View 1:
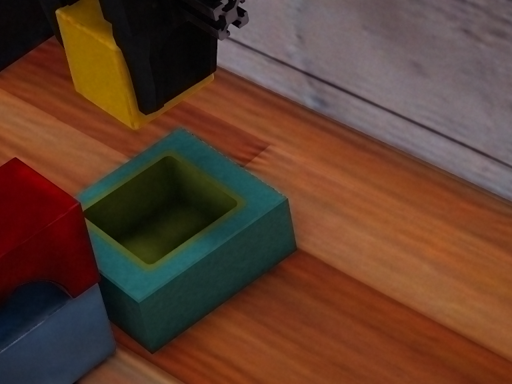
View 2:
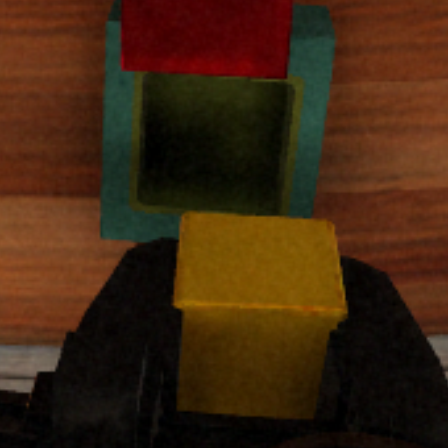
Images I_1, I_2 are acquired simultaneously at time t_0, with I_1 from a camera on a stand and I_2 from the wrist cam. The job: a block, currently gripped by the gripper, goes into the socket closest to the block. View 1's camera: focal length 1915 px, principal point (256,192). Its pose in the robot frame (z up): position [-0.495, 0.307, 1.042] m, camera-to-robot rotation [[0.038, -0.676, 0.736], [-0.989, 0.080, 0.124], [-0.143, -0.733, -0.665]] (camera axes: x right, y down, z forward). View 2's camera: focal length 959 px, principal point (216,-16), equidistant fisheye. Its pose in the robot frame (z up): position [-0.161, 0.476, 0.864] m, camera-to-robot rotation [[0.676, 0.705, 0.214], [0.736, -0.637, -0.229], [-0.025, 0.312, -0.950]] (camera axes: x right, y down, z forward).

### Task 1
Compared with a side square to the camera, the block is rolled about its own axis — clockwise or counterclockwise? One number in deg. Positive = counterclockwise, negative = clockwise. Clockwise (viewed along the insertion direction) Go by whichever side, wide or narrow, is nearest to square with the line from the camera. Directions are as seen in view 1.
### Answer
31
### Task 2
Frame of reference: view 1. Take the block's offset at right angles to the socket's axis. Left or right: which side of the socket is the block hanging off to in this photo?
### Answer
right
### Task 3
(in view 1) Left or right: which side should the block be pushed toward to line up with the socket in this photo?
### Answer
left
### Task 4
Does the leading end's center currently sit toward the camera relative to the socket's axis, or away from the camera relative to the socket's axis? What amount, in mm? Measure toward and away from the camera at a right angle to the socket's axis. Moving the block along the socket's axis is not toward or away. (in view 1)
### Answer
away, 13 mm
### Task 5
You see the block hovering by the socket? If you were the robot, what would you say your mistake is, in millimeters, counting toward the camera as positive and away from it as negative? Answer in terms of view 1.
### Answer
-13 mm
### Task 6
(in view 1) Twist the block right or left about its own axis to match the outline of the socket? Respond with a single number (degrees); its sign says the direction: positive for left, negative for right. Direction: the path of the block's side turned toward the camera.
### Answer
1
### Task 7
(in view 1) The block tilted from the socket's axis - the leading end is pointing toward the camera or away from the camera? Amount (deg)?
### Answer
toward, 1°
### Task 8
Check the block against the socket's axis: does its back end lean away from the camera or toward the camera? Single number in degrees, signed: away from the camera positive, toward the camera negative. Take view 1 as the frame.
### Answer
1
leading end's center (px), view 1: (144,86)
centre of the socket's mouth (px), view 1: (159,208)
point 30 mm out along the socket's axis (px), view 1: (140,130)
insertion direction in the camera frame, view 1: [0.14, 0.73, 0.67]
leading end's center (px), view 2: (251,276)
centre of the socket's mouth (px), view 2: (213,146)
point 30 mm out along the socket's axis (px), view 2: (209,217)
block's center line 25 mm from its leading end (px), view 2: (253,358)
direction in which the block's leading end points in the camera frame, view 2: [0.02, -0.32, 0.95]
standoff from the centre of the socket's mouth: 35 mm
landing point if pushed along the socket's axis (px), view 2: (250,187)
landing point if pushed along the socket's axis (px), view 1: (166,176)
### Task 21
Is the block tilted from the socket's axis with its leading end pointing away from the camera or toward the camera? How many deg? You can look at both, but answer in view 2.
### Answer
toward, 1°
